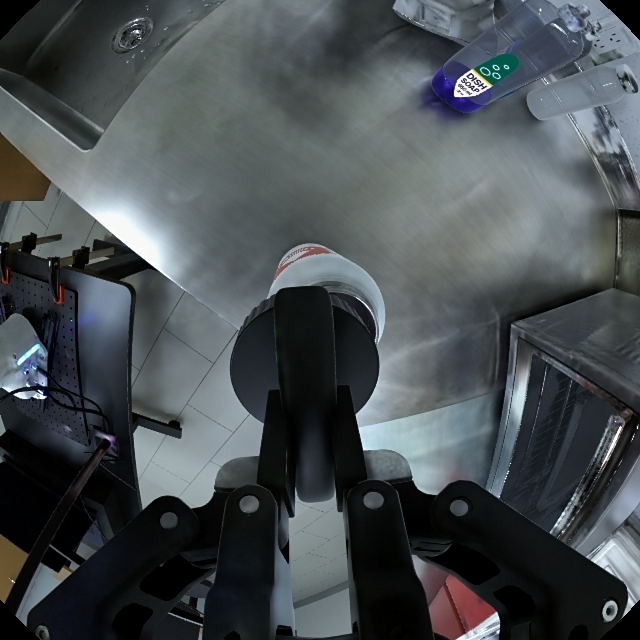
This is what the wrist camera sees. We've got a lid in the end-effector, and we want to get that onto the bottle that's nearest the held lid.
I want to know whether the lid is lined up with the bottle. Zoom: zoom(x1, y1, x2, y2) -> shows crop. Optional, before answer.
zoom(210, 200, 450, 440)
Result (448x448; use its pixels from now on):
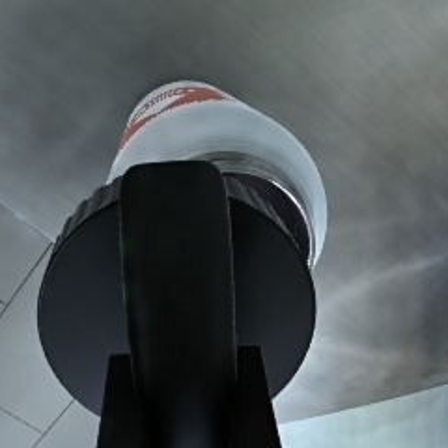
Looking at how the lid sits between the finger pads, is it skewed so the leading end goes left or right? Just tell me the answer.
Left
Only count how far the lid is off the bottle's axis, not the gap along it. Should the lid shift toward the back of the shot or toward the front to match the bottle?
Toward the back
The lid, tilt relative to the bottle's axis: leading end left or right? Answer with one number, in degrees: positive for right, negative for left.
0
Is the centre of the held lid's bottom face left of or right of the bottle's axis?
Left
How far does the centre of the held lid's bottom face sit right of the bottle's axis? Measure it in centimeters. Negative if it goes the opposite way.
-1.81
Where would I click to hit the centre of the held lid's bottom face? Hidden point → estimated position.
[174, 288]
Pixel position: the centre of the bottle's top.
[228, 254]
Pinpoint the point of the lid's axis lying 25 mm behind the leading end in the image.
[178, 334]
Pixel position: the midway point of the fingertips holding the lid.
[188, 389]
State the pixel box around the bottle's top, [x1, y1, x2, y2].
[138, 167, 316, 333]
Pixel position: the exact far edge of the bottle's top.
[245, 331]
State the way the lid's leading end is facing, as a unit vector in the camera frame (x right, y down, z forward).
[-0.09, -0.31, 0.95]
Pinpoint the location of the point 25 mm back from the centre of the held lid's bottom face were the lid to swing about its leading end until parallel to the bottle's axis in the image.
[178, 333]
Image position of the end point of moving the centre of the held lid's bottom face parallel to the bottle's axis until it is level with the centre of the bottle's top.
[170, 248]
